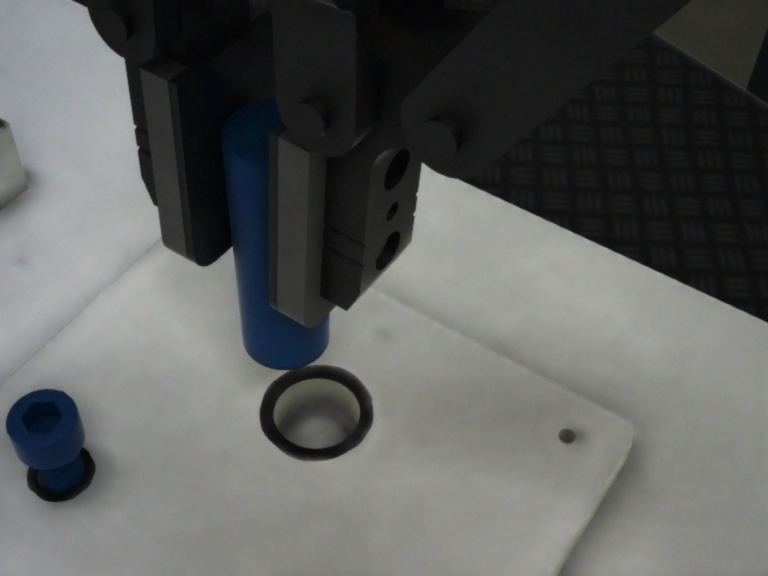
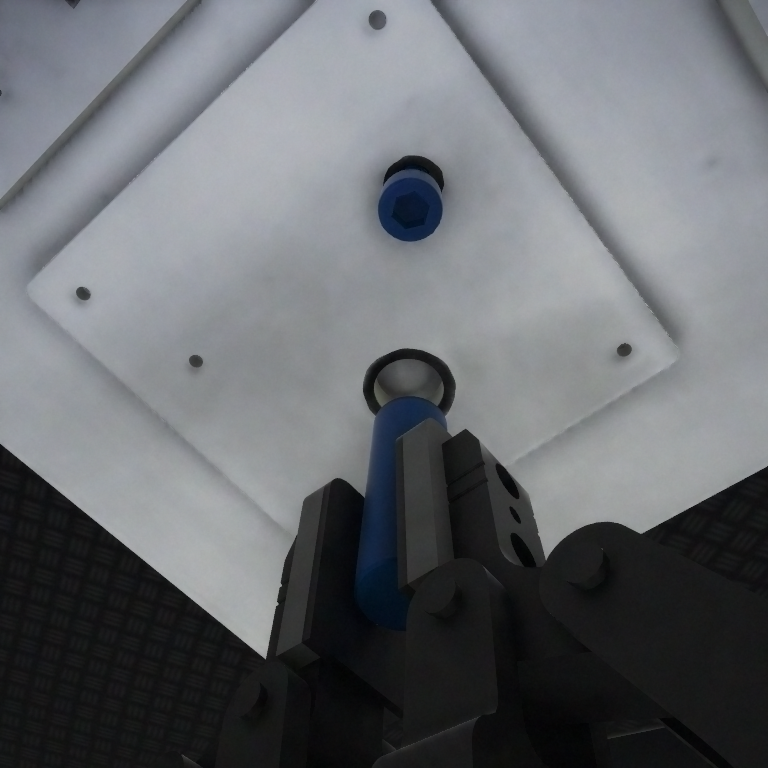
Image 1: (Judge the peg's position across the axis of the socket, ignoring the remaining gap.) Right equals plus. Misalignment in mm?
-5.0 mm
